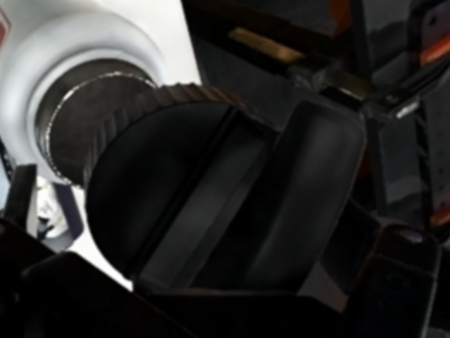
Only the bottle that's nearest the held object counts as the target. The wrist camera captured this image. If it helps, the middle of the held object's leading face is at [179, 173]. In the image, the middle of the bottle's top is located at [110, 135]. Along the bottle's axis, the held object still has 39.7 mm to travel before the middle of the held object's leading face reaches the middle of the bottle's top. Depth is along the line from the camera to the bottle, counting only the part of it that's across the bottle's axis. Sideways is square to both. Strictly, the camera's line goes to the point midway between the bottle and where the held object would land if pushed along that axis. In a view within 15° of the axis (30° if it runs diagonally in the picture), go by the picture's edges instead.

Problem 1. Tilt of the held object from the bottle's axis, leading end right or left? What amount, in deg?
9° right

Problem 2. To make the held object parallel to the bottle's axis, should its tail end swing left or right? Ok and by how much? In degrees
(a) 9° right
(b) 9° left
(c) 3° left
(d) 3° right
a

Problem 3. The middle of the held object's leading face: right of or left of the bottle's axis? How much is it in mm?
11.4 mm right

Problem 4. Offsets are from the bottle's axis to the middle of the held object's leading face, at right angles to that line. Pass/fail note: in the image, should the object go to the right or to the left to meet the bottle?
To the left

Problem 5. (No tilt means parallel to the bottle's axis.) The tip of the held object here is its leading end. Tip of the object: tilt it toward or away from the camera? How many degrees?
Toward, 14°

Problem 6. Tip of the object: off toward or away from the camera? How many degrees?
Away, 14°

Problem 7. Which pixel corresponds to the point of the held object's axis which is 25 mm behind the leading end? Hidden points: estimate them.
[196, 209]

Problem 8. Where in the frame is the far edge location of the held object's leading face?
[228, 239]

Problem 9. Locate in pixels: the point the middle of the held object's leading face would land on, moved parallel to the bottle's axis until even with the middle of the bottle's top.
[136, 126]

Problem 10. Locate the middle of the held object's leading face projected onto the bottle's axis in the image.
[147, 185]

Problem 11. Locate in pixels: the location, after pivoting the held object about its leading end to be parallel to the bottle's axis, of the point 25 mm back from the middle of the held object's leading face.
[216, 214]

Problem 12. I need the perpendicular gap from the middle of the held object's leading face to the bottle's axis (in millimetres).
12.4
